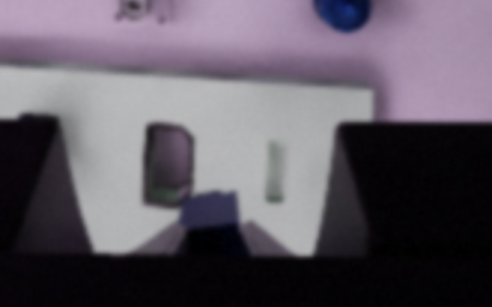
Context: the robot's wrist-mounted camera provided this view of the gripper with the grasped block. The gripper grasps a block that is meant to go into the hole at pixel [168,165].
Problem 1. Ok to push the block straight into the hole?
Not yet. Tilt the block's tail end 4 degrees away from the camera, pivoting on its leading end. Turn it 11 degrees clockwise, as seen from its tail end. Shift the block 14 mm left. Then guide it straight in.
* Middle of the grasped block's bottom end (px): (216, 229)
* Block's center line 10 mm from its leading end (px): (216, 247)
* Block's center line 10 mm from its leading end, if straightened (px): (216, 251)
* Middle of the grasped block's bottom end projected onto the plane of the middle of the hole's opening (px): (218, 170)
